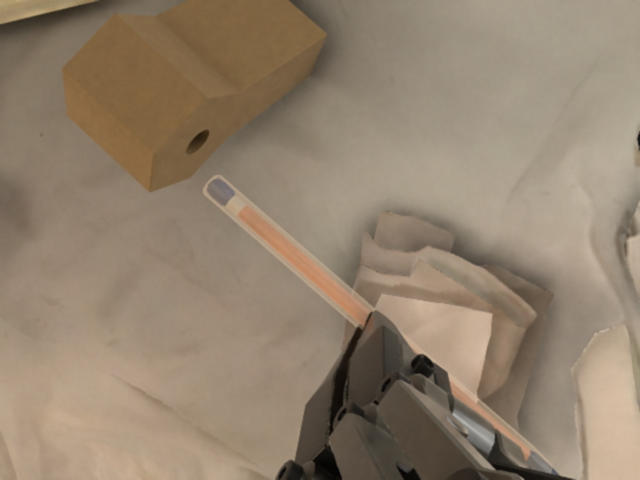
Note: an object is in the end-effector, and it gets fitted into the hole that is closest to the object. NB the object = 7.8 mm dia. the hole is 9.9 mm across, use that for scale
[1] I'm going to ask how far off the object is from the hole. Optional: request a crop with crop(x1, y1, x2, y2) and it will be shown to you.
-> crop(140, 100, 300, 260)
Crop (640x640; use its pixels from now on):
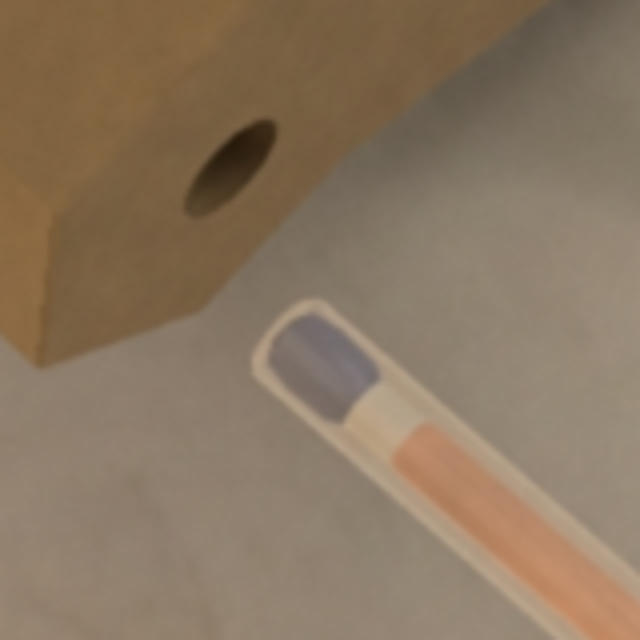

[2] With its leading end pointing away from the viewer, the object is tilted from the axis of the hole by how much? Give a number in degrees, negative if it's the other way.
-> -1

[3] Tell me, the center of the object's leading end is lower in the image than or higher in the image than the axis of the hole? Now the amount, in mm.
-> 6.6 mm lower

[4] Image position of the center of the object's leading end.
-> [281, 332]

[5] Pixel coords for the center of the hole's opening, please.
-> [231, 169]

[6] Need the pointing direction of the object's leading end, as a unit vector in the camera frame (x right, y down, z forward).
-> [-0.76, -0.65, 0.06]

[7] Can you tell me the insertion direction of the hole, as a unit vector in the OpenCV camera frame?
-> [-0.74, -0.67, 0.07]

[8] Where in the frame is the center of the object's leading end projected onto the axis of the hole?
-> [336, 265]

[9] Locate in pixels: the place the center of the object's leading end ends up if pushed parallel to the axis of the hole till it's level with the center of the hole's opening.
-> [177, 236]

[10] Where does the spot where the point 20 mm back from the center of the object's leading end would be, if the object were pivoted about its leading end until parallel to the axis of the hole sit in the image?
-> [471, 507]
